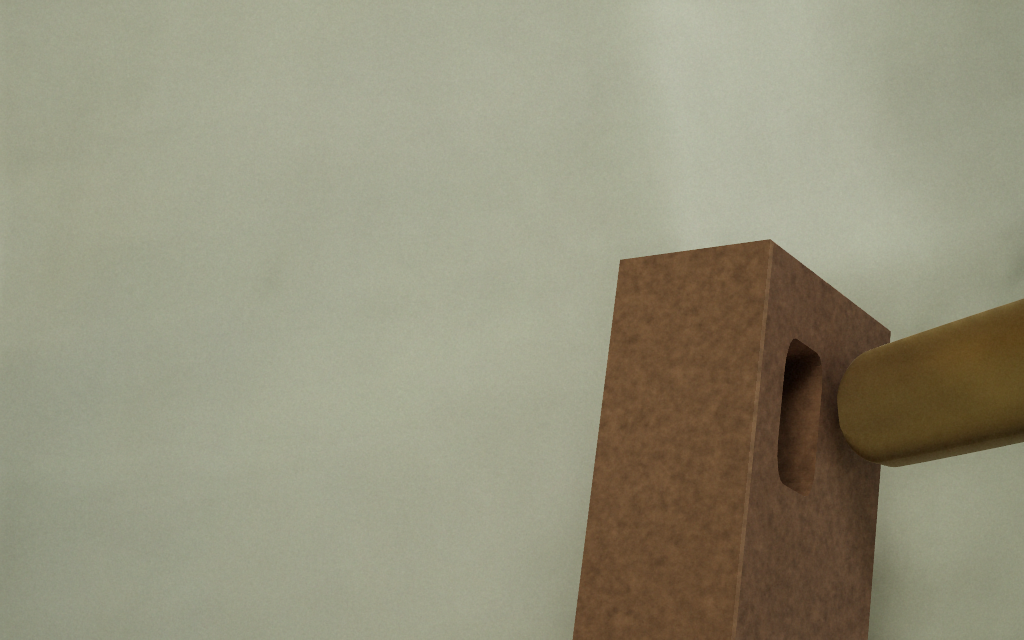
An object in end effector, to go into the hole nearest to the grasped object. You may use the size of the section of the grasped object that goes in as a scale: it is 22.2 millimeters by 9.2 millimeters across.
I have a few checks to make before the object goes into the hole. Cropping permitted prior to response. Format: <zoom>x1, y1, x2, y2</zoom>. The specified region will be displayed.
<zoom>704, 250, 1024, 570</zoom>
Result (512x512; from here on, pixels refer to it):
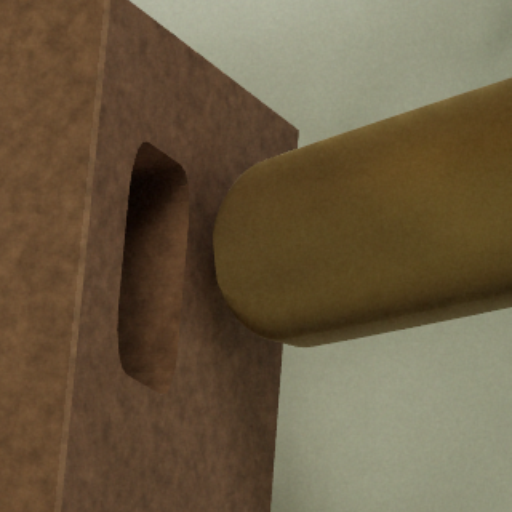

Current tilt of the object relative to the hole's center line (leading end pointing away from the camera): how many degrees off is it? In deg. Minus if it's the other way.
6

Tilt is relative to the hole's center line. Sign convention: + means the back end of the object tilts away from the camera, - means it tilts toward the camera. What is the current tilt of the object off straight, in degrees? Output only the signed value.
-6
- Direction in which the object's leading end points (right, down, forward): [-0.71, 0.25, 0.66]
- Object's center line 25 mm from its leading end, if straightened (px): [448, 250]
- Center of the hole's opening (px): [153, 267]
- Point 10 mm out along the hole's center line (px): [236, 260]

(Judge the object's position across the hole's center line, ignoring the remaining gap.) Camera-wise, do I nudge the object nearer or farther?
nearer
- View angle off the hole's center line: 62°
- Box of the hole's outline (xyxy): [117, 143, 189, 392]
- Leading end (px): [237, 266]
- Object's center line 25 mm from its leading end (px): [430, 214]

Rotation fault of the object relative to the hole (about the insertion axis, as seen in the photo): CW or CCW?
CCW

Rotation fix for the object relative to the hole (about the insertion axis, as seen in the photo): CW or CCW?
CW
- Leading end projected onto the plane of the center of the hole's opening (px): [209, 268]
